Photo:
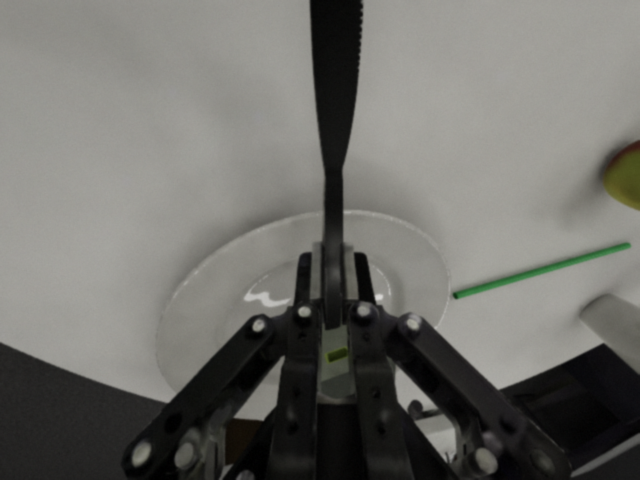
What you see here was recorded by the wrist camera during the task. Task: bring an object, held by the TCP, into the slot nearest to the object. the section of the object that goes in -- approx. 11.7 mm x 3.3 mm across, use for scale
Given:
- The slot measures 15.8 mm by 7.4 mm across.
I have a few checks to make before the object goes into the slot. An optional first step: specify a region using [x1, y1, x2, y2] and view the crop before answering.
[300, 280, 400, 380]
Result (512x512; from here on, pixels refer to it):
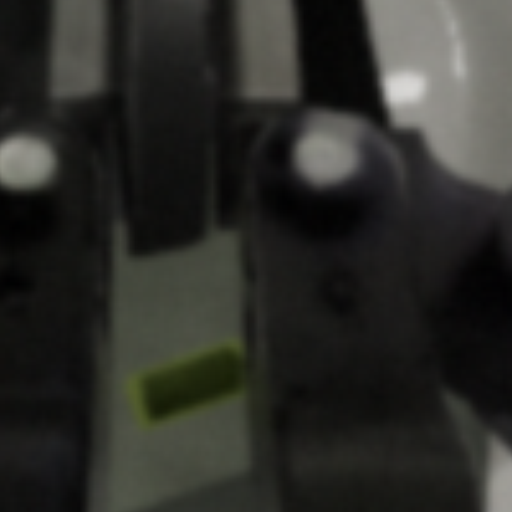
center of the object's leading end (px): (164, 242)
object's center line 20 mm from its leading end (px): (164, 147)
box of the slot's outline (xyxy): [135, 344, 250, 423]
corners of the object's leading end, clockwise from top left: (121, 241), (201, 223), (207, 242), (127, 261)
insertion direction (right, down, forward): [0.15, 0.80, 0.58]
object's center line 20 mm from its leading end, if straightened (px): (146, 145)
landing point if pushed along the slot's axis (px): (191, 382)
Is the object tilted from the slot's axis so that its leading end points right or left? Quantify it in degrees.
7 degrees left
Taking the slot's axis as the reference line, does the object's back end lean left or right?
right
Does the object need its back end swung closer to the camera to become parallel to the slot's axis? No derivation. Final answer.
no
